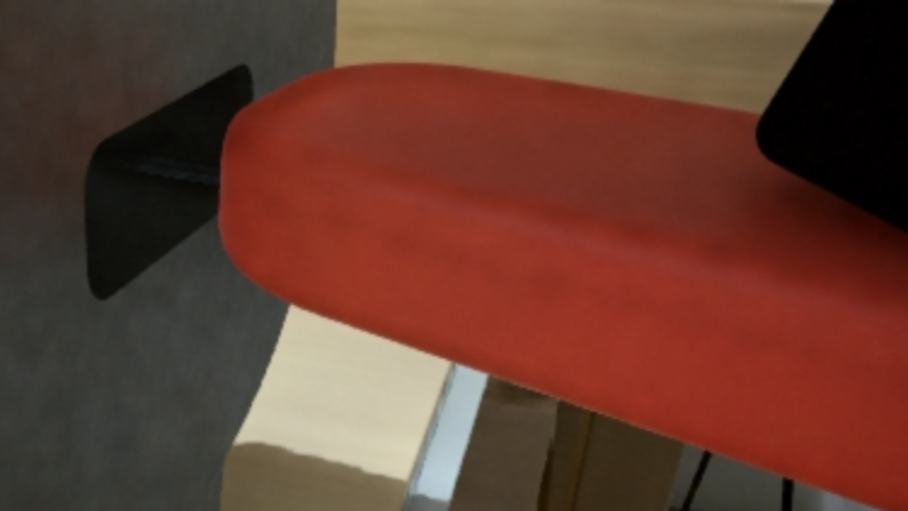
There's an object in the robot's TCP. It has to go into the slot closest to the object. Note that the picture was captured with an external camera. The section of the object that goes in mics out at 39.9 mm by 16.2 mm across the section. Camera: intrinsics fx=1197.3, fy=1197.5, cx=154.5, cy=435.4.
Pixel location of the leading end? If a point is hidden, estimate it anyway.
[256, 149]
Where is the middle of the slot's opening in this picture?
[178, 173]
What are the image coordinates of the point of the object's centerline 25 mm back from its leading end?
[480, 203]
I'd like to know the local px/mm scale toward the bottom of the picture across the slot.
9.0
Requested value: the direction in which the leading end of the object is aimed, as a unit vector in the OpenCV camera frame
[-0.82, -0.32, 0.47]
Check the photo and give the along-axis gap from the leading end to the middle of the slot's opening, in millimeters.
10
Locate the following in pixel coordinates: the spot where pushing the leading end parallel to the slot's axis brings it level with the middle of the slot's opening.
[169, 136]
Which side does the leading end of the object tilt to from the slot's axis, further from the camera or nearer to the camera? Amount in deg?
6° further
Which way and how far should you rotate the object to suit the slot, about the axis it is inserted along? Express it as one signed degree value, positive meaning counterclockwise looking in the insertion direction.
-2°
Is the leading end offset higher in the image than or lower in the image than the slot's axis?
Higher
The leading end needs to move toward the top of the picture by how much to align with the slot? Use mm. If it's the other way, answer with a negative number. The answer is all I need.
-4
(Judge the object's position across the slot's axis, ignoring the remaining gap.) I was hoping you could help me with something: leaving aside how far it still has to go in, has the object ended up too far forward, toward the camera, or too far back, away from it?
forward
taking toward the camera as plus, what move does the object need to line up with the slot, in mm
-4 mm
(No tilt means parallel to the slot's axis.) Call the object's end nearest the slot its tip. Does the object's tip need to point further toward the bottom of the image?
Yes
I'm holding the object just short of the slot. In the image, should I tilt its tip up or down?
Down
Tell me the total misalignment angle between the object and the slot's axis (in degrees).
7
